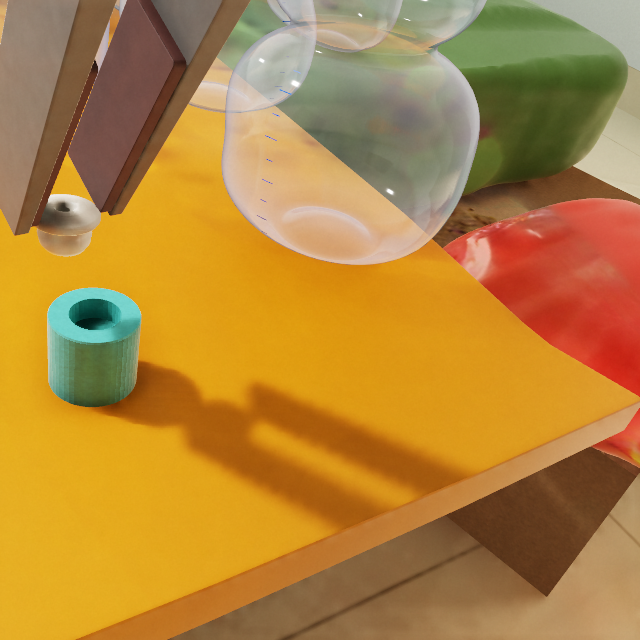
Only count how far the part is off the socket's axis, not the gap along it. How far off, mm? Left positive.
8.0 mm
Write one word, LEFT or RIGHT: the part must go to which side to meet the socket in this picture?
RIGHT
